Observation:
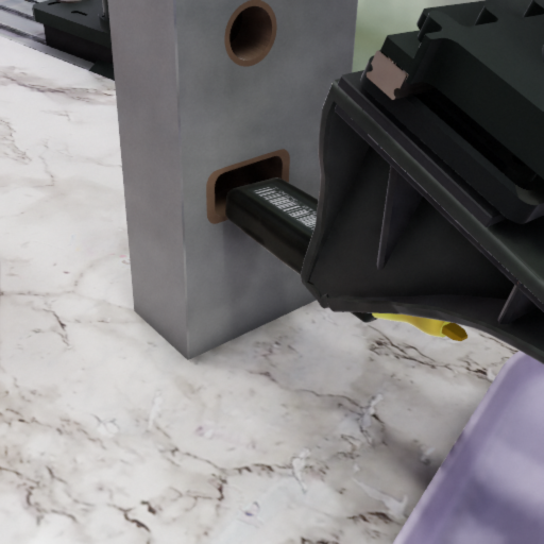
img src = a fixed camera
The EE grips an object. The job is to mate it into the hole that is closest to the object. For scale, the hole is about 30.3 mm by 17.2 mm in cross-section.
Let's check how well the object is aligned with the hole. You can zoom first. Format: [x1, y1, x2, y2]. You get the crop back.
[170, 110, 350, 290]
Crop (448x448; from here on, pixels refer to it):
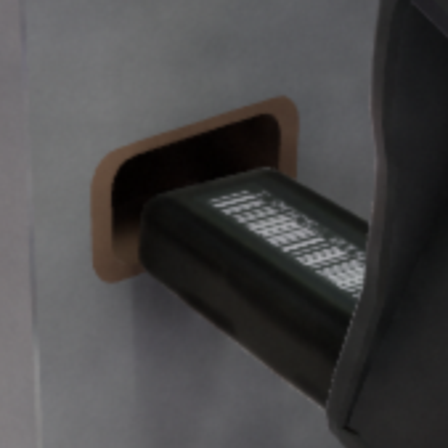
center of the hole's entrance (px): (198, 188)
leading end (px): (202, 214)
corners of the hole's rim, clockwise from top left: (111, 162), (281, 106), (277, 211), (112, 271)
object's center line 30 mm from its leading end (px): (335, 302)
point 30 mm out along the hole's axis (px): (335, 273)
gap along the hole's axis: 2 mm
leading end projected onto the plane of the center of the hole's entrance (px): (195, 209)
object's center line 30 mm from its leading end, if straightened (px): (340, 300)

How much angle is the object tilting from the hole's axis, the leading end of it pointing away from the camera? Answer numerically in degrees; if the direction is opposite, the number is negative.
1

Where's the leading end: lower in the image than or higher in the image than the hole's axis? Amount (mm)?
lower, 3 mm

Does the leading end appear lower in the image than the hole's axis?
yes

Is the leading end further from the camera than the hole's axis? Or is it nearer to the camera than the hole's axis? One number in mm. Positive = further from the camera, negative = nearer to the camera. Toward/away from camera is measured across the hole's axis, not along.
2

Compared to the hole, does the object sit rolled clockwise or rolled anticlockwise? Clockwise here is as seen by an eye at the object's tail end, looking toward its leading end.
clockwise

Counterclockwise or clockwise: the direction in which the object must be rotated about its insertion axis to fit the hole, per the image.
counterclockwise
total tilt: 1°
